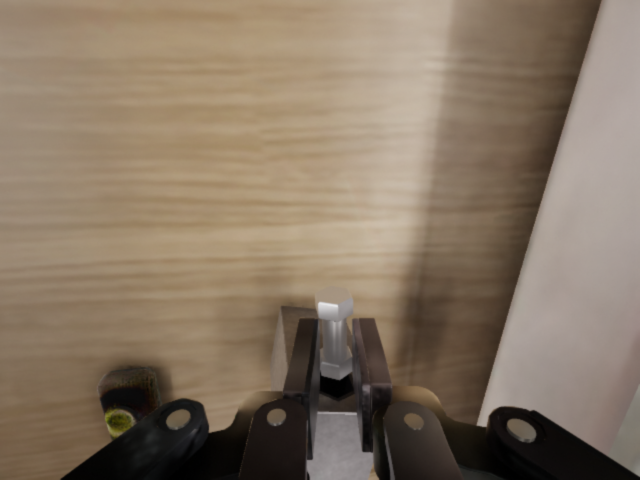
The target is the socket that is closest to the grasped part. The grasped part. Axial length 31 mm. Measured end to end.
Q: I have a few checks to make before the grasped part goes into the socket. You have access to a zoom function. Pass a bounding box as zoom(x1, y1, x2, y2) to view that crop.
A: zoom(250, 260, 420, 430)
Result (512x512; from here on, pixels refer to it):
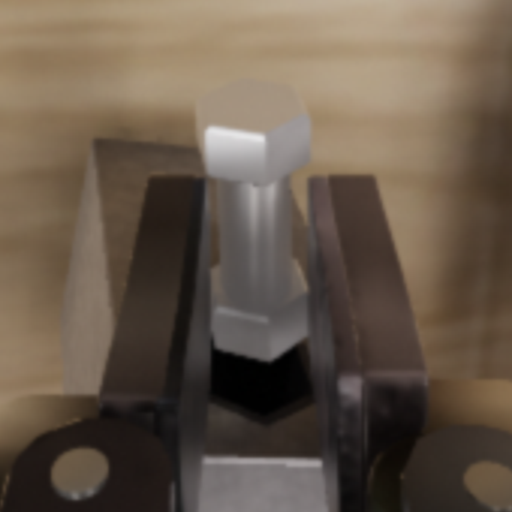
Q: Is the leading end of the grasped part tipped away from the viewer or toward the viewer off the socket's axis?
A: away
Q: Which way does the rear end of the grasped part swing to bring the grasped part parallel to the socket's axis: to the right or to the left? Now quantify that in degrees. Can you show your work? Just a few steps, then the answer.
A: Leading end at (257, 325)
30 mm back along its center line: (252, 113)
If it were straight, that would be at (311, 105)
The difference has a component of 54.4 px to the left
At about 8.87 px/mm, that's 54.4 / 8.87 = 6.1 mm
Its rear end leans asin(6.1 / 30) = 12° that way, so its leading end points to the right
Final answer: right, 12°
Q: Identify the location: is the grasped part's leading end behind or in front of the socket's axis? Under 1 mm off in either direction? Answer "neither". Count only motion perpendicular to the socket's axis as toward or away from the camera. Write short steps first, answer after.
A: Leading end at (257, 325), socket at (249, 366)
Gap along the axis ≈ 4.2 mm
Pushed straight in, it lands at (251, 353)
Its miss has a component of 13.6 px away from the viewer
Scale that way ≈ 5.31 px/mm
Offset = 13.6 / 5.31 = 2.6 mm
Final answer: behind
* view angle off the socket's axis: 52°
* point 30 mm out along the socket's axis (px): (302, 147)
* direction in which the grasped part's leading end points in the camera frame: [0.04, 0.93, 0.37]
